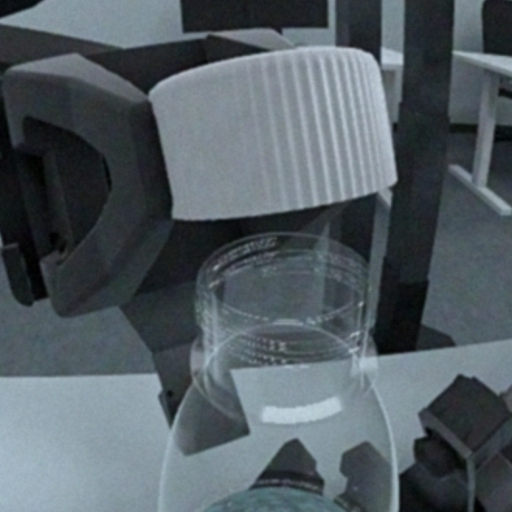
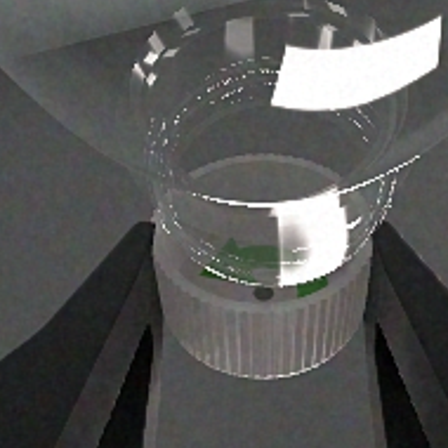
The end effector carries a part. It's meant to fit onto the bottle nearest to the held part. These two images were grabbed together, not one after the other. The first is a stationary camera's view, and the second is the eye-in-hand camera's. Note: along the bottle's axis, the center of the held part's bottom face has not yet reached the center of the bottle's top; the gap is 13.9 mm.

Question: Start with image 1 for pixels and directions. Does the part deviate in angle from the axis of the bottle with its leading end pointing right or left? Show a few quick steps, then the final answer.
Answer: Leading end at (281, 192)
10 mm back along its center line: (269, 120)
If it were straight, that would be at (280, 121)
The difference has a component of 11.5 px left
At about 7.6 px/mm, that's 11.5 / 7.6 = 1.5 mm
Its rear end leans asin(1.5 / 10) = 9° that way, so its leading end points right
=> right
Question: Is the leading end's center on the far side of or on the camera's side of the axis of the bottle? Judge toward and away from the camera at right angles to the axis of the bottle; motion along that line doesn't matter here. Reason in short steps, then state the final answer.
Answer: Image 1: leading end at (281, 192), bottle at (285, 271)
Image 2: leading end at (262, 225), bottle at (271, 185)
Let g be the gap along the axis, d the offset away from image 1's camera, and s the offset to the right in image 1
s ≈ -0.7 mm
In image 1 it looks 10.8 mm out along the axis: 0.85 g + 0.52 d = 10.8
In image 2 it looks 5.6 mm out along the axis: 0.5 g + 0.77 d - 0.39 s = 5.6
Solving: g = 14.1 mm, d = -2.2 mm
=> camera's side
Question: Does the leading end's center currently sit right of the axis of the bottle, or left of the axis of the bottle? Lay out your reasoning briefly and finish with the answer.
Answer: Leading end at (281, 192), bottle at (285, 271)
Gap along the axis ≈ 13.9 mm
Pushed straight on, it lands at (281, 279)
Its miss has a component of 4.5 px left
Scale that way ≈ 6.57 px/mm
Offset = 4.5 / 6.57 = 0.7 mm
=> left
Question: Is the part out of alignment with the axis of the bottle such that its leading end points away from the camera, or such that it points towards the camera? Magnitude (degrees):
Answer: 15° towards
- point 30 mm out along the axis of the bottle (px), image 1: (284, 73)
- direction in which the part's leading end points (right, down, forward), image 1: [0.18, 0.95, 0.26]
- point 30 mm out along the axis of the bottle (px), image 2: (275, 280)
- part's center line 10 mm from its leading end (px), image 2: (262, 271)
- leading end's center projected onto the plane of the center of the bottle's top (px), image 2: (258, 175)
